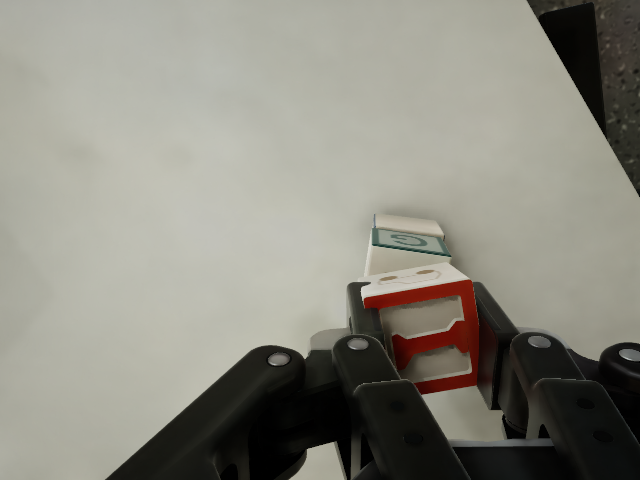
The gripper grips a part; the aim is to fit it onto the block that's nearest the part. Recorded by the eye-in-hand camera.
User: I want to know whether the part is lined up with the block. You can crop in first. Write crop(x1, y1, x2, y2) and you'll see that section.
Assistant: crop(280, 180, 460, 360)
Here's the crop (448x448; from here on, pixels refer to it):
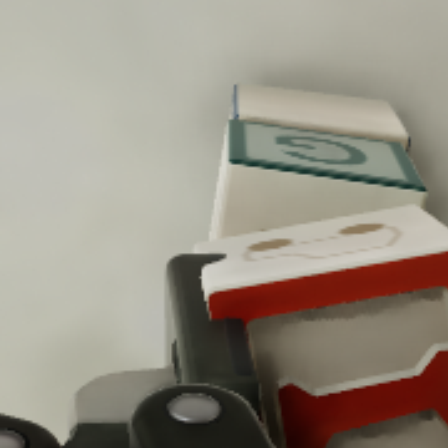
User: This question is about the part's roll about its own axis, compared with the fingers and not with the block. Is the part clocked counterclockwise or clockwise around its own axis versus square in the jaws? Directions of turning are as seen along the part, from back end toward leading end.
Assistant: Counterclockwise
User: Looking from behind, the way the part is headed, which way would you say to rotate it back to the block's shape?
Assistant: Clockwise.
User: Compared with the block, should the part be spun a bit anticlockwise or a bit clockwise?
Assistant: clockwise
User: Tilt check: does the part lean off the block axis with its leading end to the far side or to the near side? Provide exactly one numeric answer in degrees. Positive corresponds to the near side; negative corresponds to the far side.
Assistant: -6
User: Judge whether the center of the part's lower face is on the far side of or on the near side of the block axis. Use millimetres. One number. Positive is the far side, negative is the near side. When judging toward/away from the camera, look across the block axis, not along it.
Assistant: 0
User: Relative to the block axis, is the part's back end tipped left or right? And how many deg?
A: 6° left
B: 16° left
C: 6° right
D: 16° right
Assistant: C
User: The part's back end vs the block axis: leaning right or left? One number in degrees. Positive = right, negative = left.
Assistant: 6
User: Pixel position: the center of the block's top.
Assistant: (311, 269)
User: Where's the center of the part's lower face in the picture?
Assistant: (322, 332)
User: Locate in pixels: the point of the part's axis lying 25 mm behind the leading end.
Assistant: (355, 388)
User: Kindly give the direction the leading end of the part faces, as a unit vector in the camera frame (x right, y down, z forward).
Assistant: [0.01, -0.12, 0.99]
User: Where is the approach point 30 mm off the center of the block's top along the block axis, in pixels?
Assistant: (326, 343)
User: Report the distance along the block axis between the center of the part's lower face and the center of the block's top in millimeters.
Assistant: 27 mm
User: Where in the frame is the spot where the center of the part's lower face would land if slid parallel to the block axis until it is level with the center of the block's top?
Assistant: (310, 267)
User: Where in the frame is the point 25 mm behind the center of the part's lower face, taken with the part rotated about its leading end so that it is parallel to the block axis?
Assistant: (337, 413)
